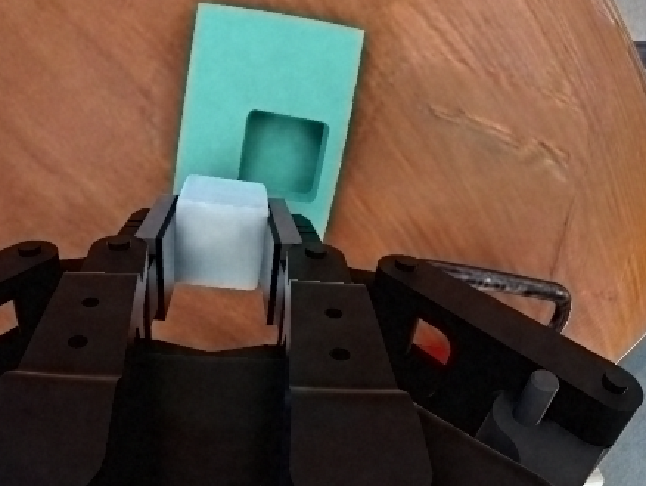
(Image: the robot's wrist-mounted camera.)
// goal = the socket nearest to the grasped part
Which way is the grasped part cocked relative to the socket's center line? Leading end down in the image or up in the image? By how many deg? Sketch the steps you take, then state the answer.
Leading end at (221, 217)
20 mm back along its center line: (220, 244)
If it were straight, that would be at (214, 242)
The difference has a component of 1.7 px down in the image
At about 3.41 px/mm, that's 1.7 / 3.41 = 0.5 mm
Its back end leans asin(0.5 / 20) = 1° that way, so its leading end points up in the image
So: 1° up

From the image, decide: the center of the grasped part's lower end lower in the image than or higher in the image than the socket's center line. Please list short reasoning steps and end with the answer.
Leading end at (221, 217), socket at (282, 158)
Gap along the axis ≈ 23.9 mm
Pushed straight in, it lands at (228, 196)
Its miss has a component of 39.7 px down in the image
Scale that way ≈ 2.67 px/mm
Offset = 39.7 / 2.67 = 14.9 mm
So: Lower

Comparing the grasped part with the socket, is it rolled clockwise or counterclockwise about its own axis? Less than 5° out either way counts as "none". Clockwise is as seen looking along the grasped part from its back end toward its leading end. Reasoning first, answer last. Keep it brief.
Across its leading end, its midline runs from (182, 212) to (260, 222)
Matched to the socket, that would run from (182, 211) to (260, 223)
So it's rolled about 1° counterclockwise
So: none

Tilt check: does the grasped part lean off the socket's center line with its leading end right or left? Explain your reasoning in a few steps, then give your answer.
Leading end at (221, 217)
20 mm back along its center line: (220, 244)
If it were straight, that would be at (214, 242)
The difference has a component of 6.2 px right
At about 3.69 px/mm, that's 6.2 / 3.69 = 1.7 mm
Its back end leans asin(1.7 / 20) = 5° that way, so its leading end points left
So: Left

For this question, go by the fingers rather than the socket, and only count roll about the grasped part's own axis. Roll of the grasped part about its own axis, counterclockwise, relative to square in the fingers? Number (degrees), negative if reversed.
-5

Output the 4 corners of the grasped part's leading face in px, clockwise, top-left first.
(186, 172), (267, 182), (254, 258), (178, 249)

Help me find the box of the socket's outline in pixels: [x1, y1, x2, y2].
[234, 108, 331, 206]

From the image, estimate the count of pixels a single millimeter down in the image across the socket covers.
2.7

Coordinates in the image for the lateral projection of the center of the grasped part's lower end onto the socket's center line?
(285, 173)

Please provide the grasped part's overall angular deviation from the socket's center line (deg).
5
